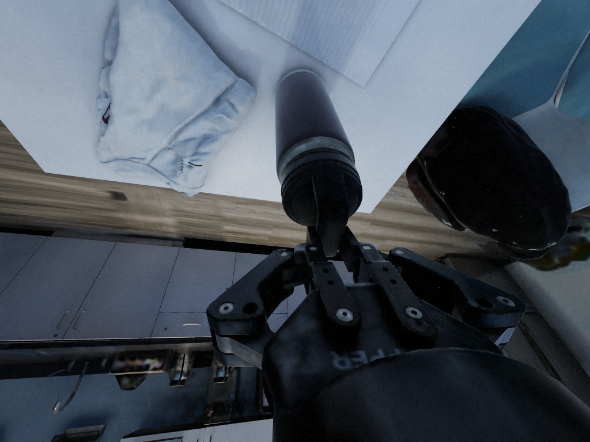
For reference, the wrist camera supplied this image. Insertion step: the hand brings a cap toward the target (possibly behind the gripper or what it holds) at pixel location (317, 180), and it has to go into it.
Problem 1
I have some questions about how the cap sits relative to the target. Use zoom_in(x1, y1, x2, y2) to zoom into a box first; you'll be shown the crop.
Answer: zoom_in(250, 140, 400, 290)
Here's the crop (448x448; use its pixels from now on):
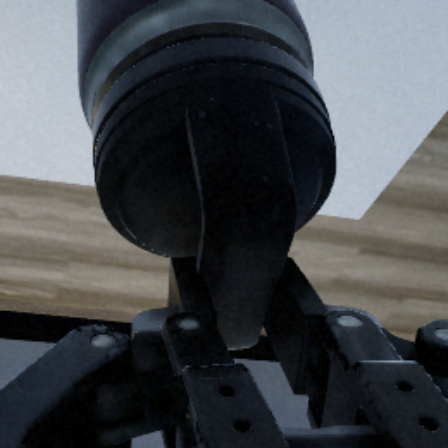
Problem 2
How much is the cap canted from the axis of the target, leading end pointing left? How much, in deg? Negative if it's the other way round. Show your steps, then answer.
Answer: Leading end at (204, 122)
50 mm back along its center line: (223, 233)
If it were straight, that would be at (228, 234)
The difference has a component of 4.8 px left
At about 3.44 px/mm, that's 4.8 / 3.44 = 1.4 mm
Its rear end leans asin(1.4 / 50) = 2° that way, so its leading end points right
=> -2
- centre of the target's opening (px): (202, 122)
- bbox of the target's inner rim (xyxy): [102, 32, 303, 191]
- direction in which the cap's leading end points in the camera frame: [-0.04, -0.78, 0.63]
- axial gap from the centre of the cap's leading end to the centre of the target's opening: 1.6 mm
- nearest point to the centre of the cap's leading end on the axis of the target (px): (203, 125)
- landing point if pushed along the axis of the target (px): (204, 119)
